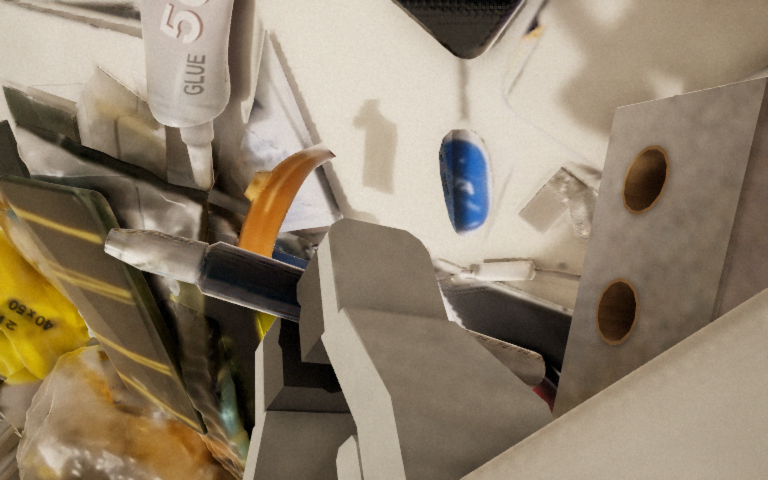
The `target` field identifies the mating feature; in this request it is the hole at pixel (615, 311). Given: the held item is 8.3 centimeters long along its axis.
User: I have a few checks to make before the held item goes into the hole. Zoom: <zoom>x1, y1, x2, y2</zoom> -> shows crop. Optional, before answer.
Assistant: <zoom>420, 200, 690, 470</zoom>
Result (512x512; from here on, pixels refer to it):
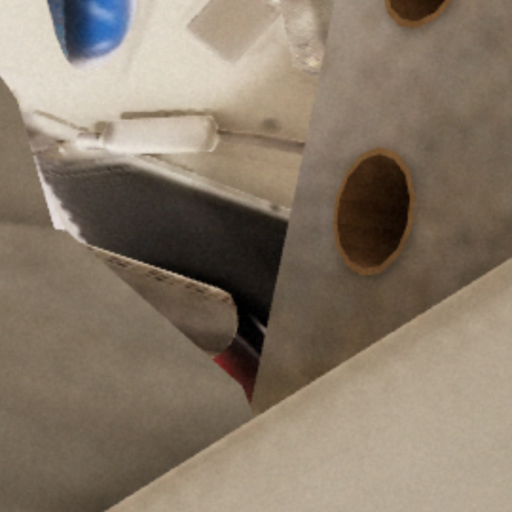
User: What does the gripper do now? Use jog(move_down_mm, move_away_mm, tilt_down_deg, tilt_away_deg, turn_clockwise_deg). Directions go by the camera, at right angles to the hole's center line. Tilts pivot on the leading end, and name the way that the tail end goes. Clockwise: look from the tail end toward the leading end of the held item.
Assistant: jog(-14.3, -3.9, 9, 10, 0)
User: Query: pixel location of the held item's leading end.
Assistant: (221, 326)
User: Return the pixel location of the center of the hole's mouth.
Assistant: (371, 210)
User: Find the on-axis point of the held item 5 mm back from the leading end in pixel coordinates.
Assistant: (182, 314)
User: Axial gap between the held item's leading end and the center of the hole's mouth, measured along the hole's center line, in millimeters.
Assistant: 14 mm
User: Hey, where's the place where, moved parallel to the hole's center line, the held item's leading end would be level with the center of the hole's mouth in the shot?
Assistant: (341, 340)
